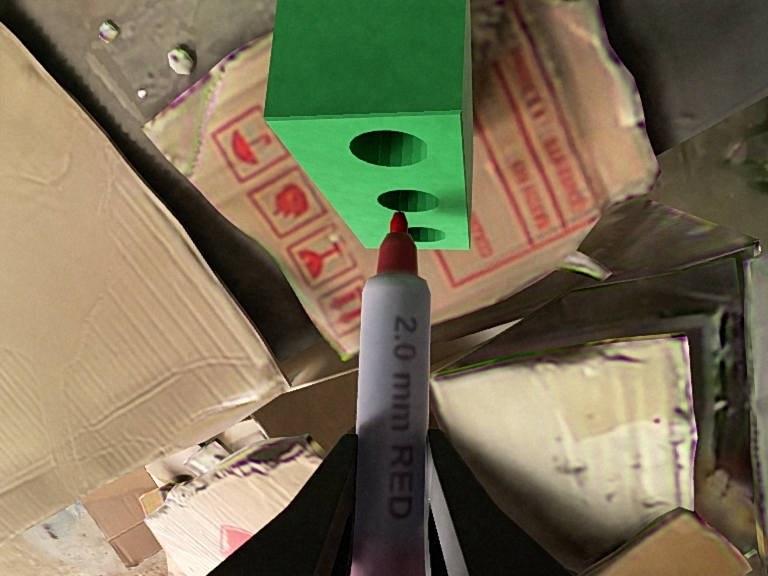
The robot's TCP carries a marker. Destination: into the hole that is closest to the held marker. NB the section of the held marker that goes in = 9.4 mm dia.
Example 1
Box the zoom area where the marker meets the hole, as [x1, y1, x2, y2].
[290, 150, 470, 330]
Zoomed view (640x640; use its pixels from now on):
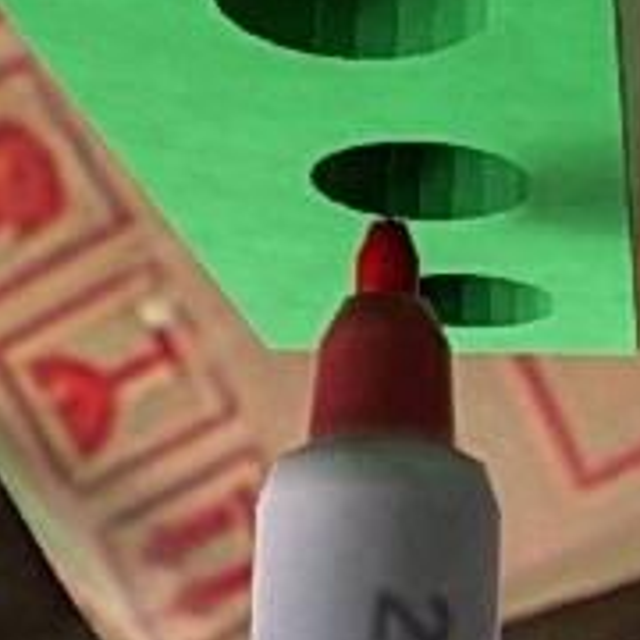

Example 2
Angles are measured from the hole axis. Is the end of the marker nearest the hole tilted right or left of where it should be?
left

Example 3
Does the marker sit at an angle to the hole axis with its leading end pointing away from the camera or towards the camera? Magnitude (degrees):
1° towards

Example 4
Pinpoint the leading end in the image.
[388, 217]

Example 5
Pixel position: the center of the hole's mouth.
[421, 183]

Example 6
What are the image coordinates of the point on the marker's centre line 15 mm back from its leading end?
[381, 435]

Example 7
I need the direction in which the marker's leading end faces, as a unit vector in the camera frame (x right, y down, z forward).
[0.04, -0.98, 0.17]

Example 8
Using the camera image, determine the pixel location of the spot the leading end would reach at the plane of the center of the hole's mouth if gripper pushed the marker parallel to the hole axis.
[391, 181]
